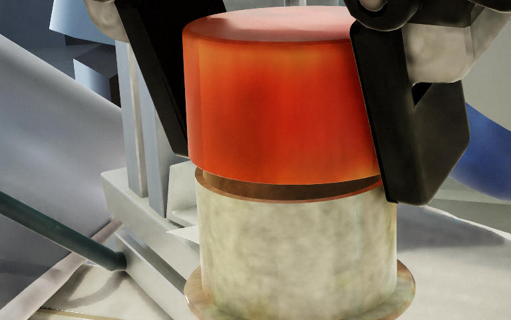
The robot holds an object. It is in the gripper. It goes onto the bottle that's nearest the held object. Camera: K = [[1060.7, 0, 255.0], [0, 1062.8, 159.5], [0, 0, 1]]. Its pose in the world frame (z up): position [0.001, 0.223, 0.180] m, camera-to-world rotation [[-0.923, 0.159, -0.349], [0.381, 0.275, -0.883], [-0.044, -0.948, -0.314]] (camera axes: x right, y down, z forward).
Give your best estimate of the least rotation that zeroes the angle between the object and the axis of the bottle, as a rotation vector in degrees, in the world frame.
[-2, 1, 0]

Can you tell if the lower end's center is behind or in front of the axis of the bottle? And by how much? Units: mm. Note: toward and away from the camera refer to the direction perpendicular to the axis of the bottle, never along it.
Behind, 3.3 mm

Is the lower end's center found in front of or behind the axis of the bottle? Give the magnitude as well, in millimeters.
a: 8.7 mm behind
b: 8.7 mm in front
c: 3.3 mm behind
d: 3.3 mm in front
c

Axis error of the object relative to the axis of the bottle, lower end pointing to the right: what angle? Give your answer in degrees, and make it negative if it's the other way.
-1

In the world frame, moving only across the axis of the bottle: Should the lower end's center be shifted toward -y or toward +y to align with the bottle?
+y

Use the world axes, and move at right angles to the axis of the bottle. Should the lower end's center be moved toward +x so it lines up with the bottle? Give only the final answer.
Yes

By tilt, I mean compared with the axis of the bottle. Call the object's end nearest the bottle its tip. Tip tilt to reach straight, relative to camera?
2° away from the camera.

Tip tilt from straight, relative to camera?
2° toward the camera.

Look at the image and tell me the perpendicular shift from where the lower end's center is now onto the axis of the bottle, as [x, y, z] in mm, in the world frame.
[2.4, 2.5, 0.0]
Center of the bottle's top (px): [295, 167]
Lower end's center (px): [300, 151]
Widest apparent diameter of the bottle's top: 202 px
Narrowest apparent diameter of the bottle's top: 65 px
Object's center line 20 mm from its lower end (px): [298, 46]
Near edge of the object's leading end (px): [302, 185]
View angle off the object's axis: 74 deg
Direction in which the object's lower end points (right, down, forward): [0.03, 0.96, 0.28]
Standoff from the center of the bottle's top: 2.2 mm
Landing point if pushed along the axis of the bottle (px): [301, 161]
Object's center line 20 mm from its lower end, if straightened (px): [297, 47]
